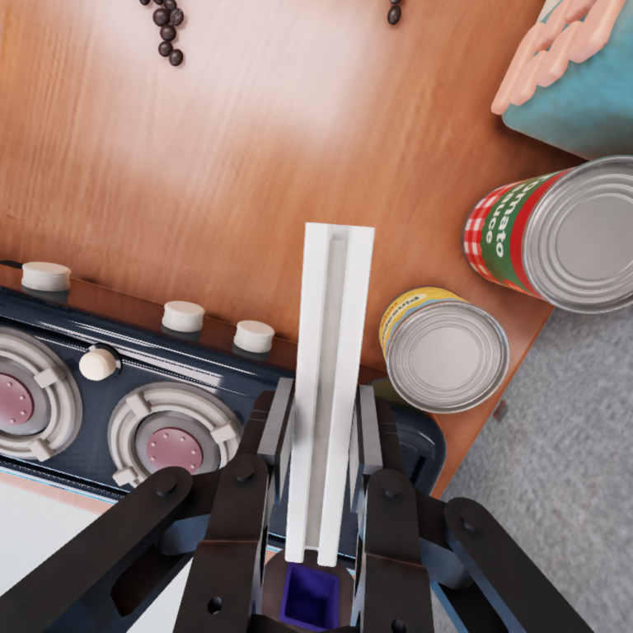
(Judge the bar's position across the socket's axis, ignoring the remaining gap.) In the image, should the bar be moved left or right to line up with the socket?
Right
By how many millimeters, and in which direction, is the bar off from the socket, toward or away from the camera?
3.7 mm toward the camera
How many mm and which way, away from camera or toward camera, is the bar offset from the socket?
3.7 mm toward the camera.
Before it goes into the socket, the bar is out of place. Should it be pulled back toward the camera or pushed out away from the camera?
Pushed out
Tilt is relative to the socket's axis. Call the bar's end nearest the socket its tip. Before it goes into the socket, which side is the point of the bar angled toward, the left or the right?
It's angled toward the right.
